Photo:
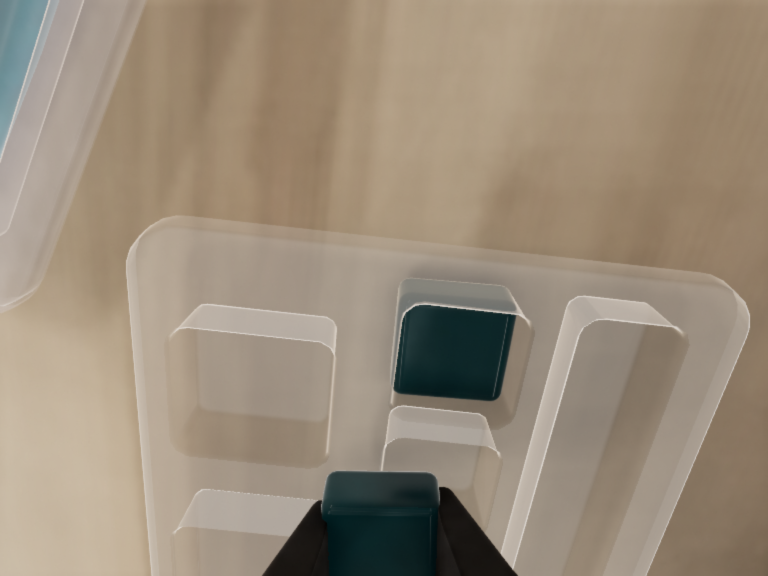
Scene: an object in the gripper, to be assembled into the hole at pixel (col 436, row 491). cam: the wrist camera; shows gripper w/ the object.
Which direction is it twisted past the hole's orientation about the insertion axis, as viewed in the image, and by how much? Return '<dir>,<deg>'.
counterclockwise,7

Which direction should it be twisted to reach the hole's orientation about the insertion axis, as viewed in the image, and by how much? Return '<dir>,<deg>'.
clockwise,7

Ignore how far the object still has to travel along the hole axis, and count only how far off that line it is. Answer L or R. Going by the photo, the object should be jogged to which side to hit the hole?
R

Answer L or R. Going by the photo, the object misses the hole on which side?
L

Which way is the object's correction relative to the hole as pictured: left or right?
Right

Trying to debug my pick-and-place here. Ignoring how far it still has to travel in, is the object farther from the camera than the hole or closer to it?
Farther

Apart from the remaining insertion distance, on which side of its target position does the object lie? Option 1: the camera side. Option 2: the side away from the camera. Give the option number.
2

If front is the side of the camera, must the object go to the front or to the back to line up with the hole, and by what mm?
To the front, 1.3 mm.
